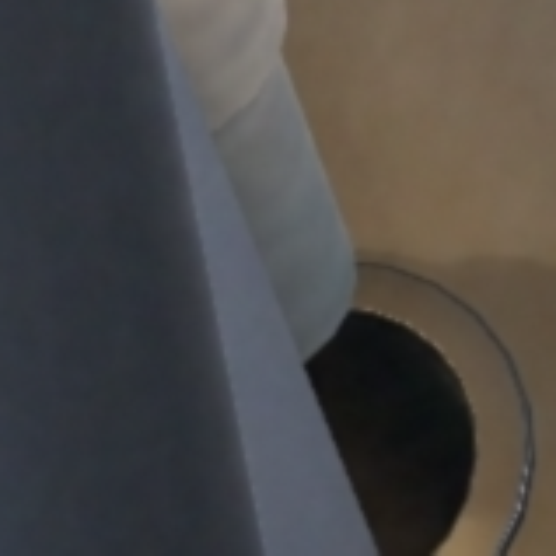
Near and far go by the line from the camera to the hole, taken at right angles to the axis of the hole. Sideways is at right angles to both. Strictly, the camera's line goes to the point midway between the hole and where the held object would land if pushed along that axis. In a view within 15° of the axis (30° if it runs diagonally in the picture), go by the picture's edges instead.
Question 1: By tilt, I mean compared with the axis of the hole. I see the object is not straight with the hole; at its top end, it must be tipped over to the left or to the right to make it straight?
It must be tipped to the left.

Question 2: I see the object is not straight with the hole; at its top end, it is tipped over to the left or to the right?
It is tipped to the right.

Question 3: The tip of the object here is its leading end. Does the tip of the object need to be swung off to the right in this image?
Yes.

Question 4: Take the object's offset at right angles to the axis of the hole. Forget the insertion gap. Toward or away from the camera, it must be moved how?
Toward the camera

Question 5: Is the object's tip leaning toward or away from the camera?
It's leaning toward the camera.
